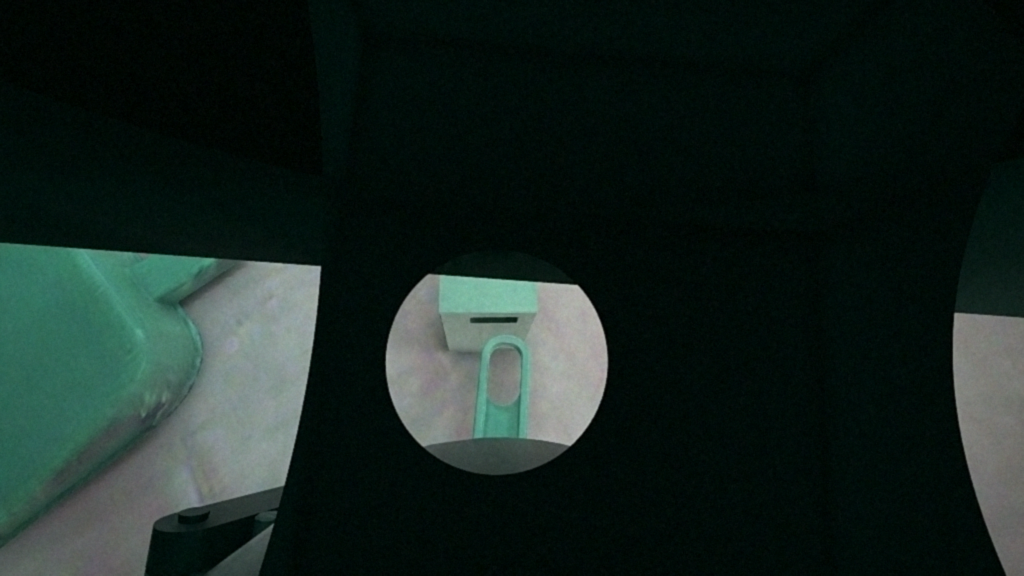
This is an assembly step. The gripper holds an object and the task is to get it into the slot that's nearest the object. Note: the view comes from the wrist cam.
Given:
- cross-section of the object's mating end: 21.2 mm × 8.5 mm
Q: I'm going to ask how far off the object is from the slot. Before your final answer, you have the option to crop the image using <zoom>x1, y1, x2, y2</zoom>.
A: <zoom>400, 220, 630, 450</zoom>
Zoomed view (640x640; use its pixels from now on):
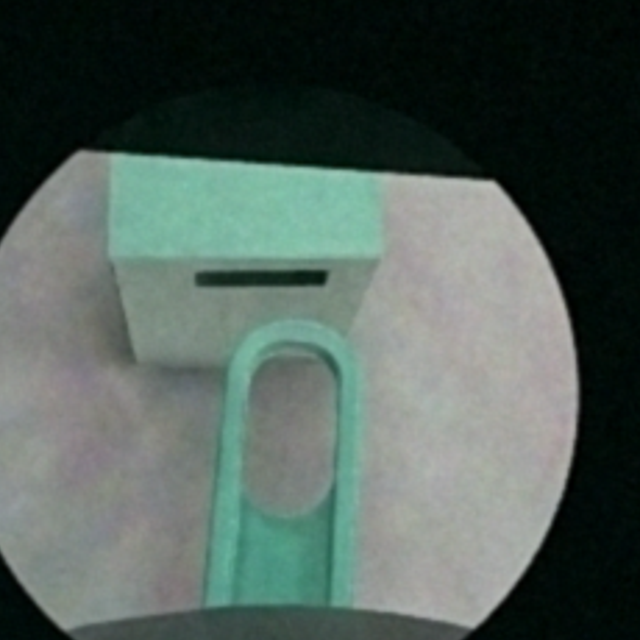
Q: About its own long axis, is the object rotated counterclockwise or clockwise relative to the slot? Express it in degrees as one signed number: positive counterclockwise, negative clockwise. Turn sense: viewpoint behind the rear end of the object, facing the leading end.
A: 2
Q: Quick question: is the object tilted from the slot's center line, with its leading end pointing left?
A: no
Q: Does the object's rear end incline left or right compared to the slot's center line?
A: left
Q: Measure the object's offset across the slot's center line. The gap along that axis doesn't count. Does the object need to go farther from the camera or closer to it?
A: Farther from the camera, by 8.9 mm.
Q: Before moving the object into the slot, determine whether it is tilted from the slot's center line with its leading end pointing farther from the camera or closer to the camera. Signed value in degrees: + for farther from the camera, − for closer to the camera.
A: 0
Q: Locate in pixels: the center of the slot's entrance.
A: x=261, y=278
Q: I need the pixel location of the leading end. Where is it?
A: x=297, y=323
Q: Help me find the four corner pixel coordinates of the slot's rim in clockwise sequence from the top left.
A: x=194, y=271, x=330, y=269, x=325, y=286, x=195, y=287
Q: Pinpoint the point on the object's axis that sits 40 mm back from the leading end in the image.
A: x=278, y=593
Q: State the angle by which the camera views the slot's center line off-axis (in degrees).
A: 73 degrees
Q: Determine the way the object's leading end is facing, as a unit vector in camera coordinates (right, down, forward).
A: [0.06, -0.93, 0.35]
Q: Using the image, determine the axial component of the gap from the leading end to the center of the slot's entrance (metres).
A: 0.0101 m
